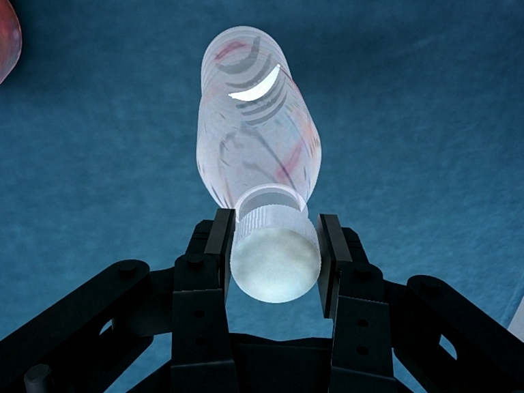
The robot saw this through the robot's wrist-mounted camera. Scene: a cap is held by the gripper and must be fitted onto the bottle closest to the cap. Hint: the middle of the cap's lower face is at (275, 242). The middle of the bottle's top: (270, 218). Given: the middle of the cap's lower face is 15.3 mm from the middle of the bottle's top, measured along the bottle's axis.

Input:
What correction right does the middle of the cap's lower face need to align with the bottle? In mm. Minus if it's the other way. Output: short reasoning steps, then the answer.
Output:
Leading end at (275, 242), bottle at (270, 218)
Gap along the axis ≈ 15.3 mm
Pushed straight on, it lands at (271, 218)
Its miss has a component of 0.8 px right
Scale that way ≈ 2.4 px/mm
Offset = 0.8 / 2.4 = 0.3 mm
So: -0.3

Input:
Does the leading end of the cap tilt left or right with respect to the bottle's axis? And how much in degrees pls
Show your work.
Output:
Leading end at (275, 242)
10 mm back along its center line: (275, 255)
If it were straight, that would be at (278, 260)
The difference has a component of 2.2 px left
At about 2.71 px/mm, that's 2.2 / 2.71 = 0.8 mm
Its tail end leans asin(0.8 / 10) = 5° that way, so its leading end points right
So: 5° right

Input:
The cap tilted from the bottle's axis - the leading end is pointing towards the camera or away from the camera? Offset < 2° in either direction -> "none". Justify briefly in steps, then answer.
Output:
Leading end at (275, 242)
10 mm back along its center line: (275, 255)
If it were straight, that would be at (278, 260)
The difference has a component of 4.2 px towards the camera
At about 2.0 px/mm, that's 4.2 / 2.0 = 2.1 mm
Its tail end leans asin(2.1 / 10) = 12° that way, so its leading end points away from the camera
So: away
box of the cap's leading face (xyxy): [233, 203, 317, 278]
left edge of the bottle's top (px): (232, 225)
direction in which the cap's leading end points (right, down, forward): [0.02, -0.40, 0.92]
